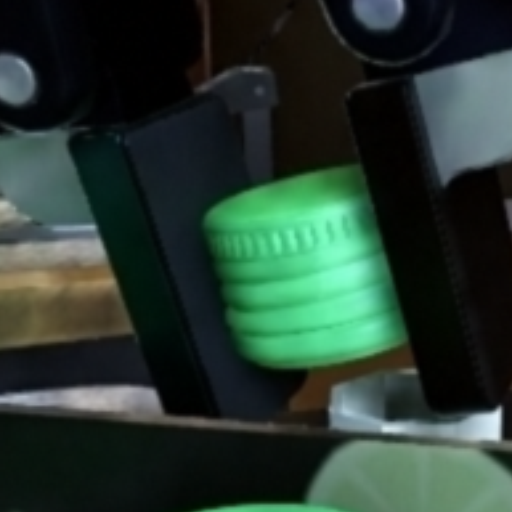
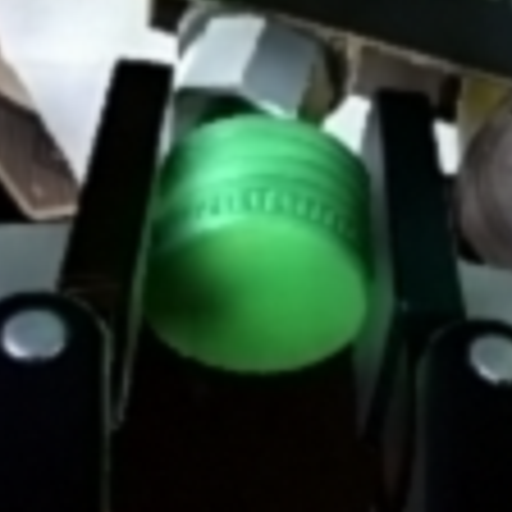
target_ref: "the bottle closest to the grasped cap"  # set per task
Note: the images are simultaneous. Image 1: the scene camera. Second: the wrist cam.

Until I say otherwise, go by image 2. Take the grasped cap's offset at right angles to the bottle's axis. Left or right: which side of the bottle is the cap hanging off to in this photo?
right
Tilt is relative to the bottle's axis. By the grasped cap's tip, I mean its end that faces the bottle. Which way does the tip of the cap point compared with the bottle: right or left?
Left
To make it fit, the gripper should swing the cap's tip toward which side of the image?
Right
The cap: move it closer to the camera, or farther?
Farther
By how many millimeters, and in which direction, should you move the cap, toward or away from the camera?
3.5 mm away from the camera
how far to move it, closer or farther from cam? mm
farther, 3.5 mm
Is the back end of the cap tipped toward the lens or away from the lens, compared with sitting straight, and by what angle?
Toward the lens, 6°
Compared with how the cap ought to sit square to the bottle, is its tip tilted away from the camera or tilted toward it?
Away from the camera
